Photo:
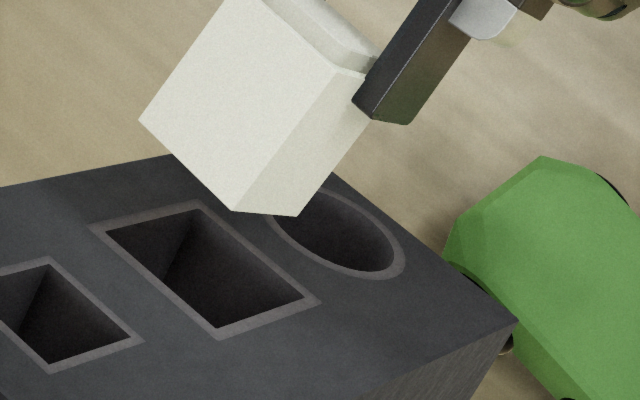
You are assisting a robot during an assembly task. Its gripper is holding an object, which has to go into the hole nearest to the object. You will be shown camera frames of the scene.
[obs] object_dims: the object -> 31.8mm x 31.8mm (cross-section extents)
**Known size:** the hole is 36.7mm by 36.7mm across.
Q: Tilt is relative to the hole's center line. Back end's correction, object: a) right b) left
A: b
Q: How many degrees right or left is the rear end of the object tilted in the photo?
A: 10° right.
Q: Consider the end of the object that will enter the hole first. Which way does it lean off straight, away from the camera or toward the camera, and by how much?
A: Toward the camera, 10°
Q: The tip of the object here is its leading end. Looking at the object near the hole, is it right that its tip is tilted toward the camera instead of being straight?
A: Yes
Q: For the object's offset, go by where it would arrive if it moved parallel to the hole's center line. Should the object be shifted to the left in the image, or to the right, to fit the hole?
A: It should be shifted to the right.
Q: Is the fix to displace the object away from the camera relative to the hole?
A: Yes
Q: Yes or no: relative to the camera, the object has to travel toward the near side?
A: No
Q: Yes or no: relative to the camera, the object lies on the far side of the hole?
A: No
